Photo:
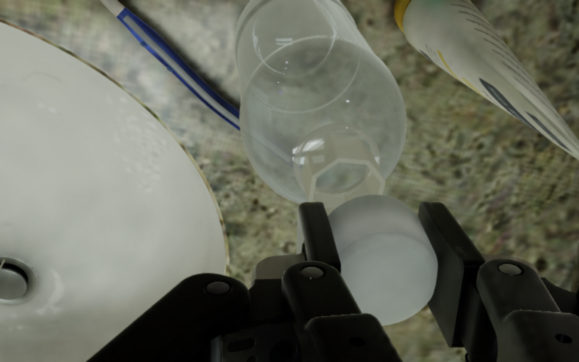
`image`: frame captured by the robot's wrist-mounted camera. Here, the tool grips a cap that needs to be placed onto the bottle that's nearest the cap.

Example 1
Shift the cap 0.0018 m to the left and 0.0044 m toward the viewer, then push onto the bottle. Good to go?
Not yet. Swing the cap's rear end 4 degrees away from the viewer, pivoting on its leading end. Then make that move, and push it straight on.

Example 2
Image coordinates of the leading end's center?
(369,242)

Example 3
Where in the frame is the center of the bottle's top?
(346,192)

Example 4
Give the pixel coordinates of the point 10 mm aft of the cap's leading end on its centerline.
(376,262)

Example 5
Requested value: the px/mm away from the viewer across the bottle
2.9

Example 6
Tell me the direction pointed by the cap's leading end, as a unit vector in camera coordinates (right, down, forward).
[-0.06, -0.43, 0.90]

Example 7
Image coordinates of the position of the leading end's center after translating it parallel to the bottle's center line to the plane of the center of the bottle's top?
(356,202)

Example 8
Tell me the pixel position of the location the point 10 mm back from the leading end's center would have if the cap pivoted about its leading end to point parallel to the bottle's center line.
(377,264)
